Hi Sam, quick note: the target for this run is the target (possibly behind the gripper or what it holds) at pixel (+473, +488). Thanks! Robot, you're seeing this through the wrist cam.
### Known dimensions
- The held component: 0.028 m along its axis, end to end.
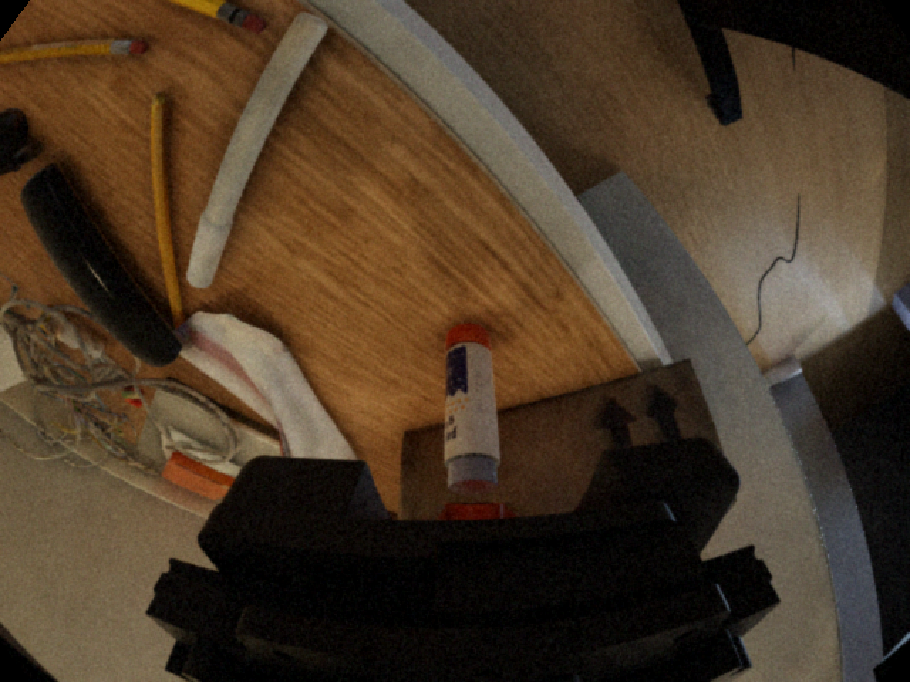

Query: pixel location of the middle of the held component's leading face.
(474, 503)
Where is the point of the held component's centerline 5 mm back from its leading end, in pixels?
(474, 514)
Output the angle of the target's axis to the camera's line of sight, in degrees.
71
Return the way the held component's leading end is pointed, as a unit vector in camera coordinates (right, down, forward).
[0.00, -0.92, 0.39]
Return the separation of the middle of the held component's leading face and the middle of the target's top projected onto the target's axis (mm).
7.3
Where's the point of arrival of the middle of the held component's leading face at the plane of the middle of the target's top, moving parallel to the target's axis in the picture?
(474, 488)
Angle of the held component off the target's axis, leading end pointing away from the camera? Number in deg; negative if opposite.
-18
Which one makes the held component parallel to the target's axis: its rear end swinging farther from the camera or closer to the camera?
Closer
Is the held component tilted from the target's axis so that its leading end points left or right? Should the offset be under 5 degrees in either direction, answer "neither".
neither
